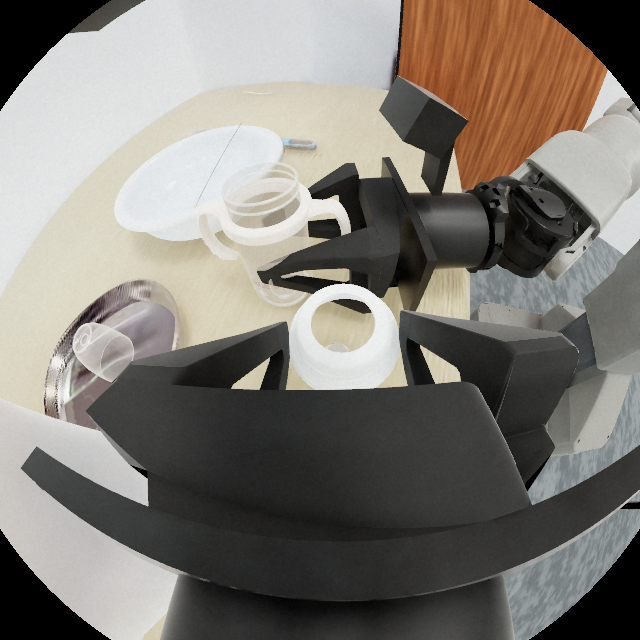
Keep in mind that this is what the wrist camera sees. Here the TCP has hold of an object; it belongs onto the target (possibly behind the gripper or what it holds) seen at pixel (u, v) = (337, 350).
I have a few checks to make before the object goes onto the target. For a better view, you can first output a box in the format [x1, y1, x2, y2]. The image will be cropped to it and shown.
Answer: [290, 260, 440, 410]
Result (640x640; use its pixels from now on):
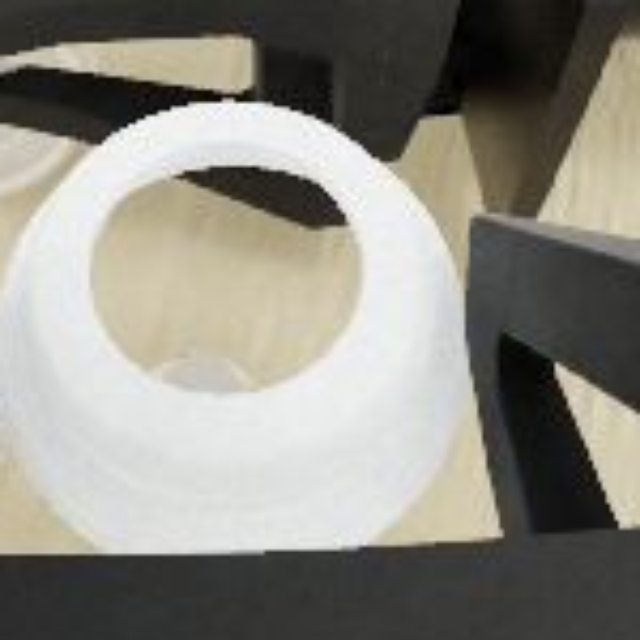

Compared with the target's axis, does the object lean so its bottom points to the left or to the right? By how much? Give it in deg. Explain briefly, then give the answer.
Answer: Bottom at [231, 350]
20 mm back along its center line: [226, 278]
If it were straight, that would be at [242, 272]
The difference has a component of 14.8 px to the left
At about 10.74 px/mm, that's 14.8 / 10.74 = 1.4 mm
Its upper end leans asin(1.4 / 20) = 4° that way, so its bottom points to the right
Final answer: right, 4°

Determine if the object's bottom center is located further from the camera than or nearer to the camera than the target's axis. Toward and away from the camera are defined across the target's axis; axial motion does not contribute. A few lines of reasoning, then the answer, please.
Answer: Bottom at [231, 350], target at [200, 386]
Gap along the axis ≈ 16.5 mm
Pushed straight on, it lands at [224, 399]
Its miss has a component of 10.2 px nearer to the camera
Scale that way ≈ 7.65 px/mm
Offset = 10.2 / 7.65 = 1.3 mm
Final answer: nearer

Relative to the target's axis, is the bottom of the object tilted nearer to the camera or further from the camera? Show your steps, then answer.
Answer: If it were straight, the object would be seen about 22° from end-on
It's seen about 20° from end-on
Its upper end leans 22 - 20 = 2° nearer to the camera, so its bottom points further from the camera
Final answer: further
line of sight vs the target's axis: 20°
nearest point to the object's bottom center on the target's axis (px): [204, 336]
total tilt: 4°
